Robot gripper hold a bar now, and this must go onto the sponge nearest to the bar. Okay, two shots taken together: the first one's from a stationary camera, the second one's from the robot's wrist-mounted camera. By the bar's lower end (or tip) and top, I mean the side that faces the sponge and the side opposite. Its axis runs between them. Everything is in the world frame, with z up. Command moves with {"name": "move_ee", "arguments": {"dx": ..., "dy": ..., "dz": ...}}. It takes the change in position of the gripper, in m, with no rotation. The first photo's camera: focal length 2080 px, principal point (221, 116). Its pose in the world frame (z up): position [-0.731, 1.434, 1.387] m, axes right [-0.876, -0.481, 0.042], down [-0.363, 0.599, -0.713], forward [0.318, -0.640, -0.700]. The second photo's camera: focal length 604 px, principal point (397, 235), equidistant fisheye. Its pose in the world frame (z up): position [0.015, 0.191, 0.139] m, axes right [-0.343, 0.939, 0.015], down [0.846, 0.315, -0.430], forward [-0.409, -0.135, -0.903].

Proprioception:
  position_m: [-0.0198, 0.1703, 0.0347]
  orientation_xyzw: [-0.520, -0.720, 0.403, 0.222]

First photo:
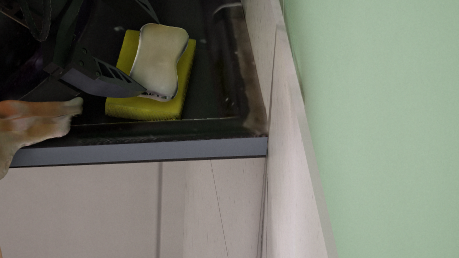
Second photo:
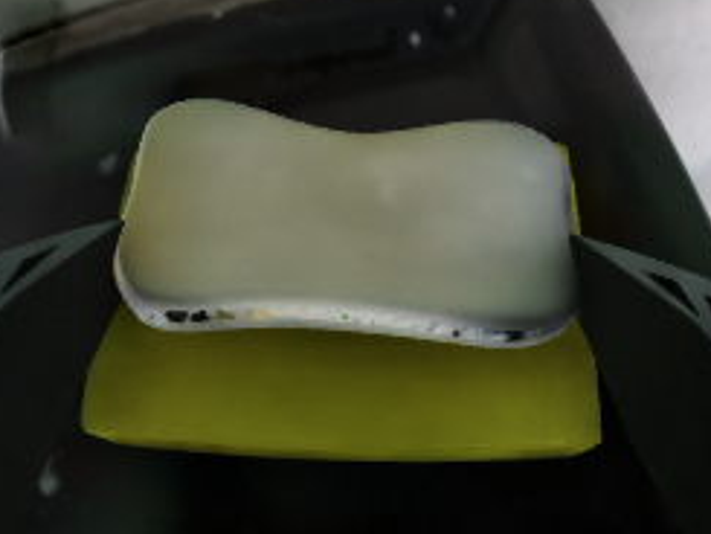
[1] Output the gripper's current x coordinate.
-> -0.0198 m
